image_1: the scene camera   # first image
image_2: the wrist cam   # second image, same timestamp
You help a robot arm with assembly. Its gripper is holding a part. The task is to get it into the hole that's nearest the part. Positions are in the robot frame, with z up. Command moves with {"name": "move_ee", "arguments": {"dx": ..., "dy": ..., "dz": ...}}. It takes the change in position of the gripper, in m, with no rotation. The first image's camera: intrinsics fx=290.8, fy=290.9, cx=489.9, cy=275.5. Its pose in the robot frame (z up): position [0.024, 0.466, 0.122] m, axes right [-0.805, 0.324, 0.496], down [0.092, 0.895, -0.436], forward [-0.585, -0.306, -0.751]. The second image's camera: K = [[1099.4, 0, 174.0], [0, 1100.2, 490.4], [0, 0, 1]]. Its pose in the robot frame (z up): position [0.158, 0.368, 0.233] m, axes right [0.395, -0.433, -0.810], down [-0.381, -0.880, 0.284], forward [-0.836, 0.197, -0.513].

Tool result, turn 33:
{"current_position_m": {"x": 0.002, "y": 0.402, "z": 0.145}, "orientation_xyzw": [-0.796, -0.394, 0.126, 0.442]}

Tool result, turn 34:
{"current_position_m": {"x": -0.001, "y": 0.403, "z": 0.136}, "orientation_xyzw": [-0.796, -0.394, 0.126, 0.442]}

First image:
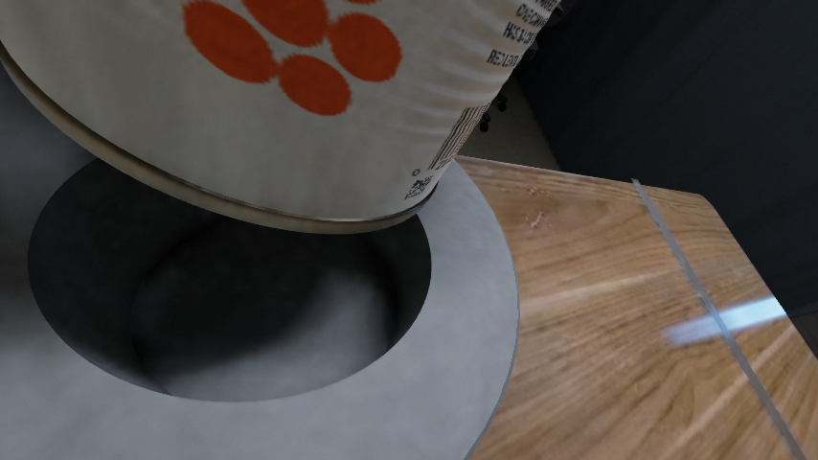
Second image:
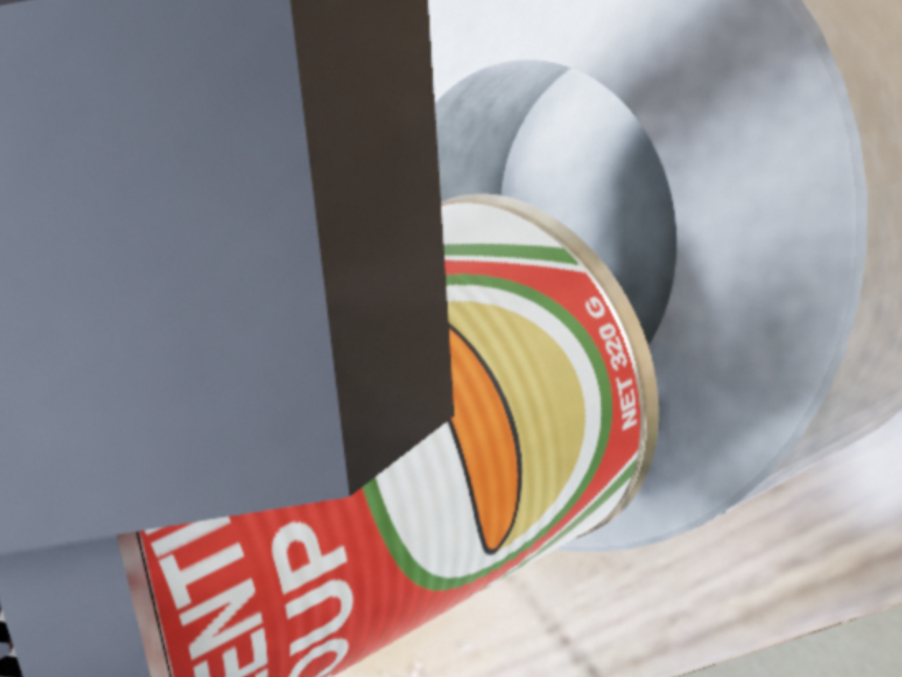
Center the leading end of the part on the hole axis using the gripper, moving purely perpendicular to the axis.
{"name": "move_ee", "arguments": {"dx": 0.003, "dy": 0.023, "dz": 0.000}}
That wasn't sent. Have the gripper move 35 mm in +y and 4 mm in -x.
{"name": "move_ee", "arguments": {"dx": -0.004, "dy": 0.035, "dz": 0.000}}
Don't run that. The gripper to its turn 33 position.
{"name": "move_ee", "arguments": {"dx": 0.003, "dy": -0.001, "dz": 0.009}}
